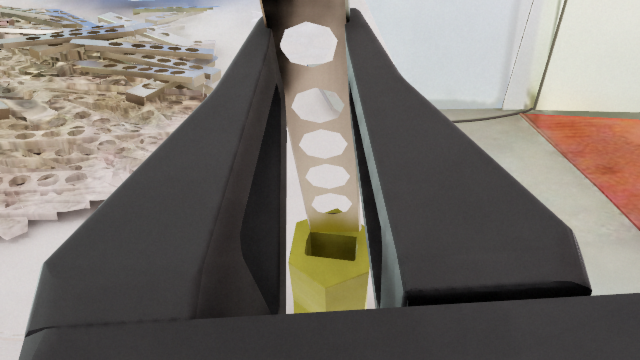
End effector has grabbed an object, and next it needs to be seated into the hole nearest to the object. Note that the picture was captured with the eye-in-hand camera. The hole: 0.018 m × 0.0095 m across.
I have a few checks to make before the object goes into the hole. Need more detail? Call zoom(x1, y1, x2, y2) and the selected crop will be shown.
zoom(220, 120, 410, 310)
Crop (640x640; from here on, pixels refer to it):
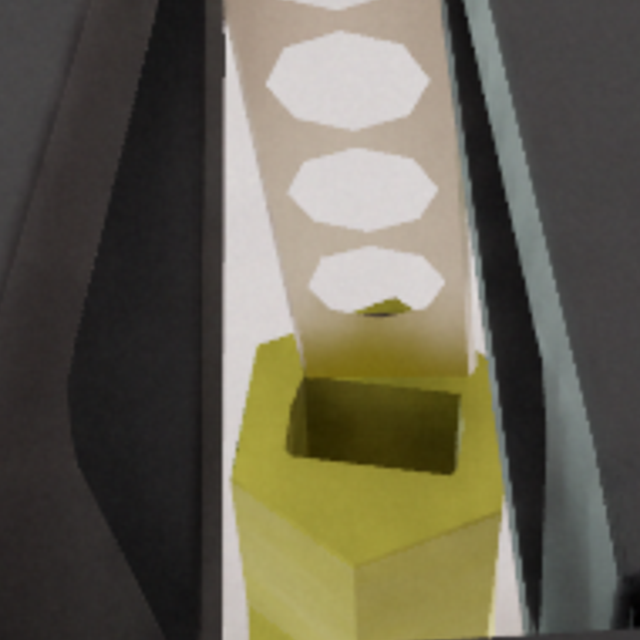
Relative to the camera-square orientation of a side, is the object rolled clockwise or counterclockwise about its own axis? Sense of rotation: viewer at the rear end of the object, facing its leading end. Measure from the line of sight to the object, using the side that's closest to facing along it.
Clockwise
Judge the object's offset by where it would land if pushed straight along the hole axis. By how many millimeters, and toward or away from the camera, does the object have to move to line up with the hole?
3 mm toward the camera.
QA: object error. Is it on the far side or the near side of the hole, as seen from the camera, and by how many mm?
Far side, 3 mm
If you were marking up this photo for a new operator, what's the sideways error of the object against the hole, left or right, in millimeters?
Right, 1 mm
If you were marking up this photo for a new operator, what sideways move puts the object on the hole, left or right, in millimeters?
Left, 1 mm
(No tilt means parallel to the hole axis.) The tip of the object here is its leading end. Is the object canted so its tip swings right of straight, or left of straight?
Right
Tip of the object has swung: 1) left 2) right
2
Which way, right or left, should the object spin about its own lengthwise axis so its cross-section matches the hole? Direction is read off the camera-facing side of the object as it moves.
Left
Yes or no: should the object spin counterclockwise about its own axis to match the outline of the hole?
No
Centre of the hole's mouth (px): (375, 424)
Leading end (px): (389, 347)
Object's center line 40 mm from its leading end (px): (358, 99)
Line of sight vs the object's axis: 31°
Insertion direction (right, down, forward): [0.02, 0.58, 0.82]
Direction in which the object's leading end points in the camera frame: [0.09, 0.57, 0.82]
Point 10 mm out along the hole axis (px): (375, 375)
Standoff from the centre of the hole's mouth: 10 mm
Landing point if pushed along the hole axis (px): (389, 395)
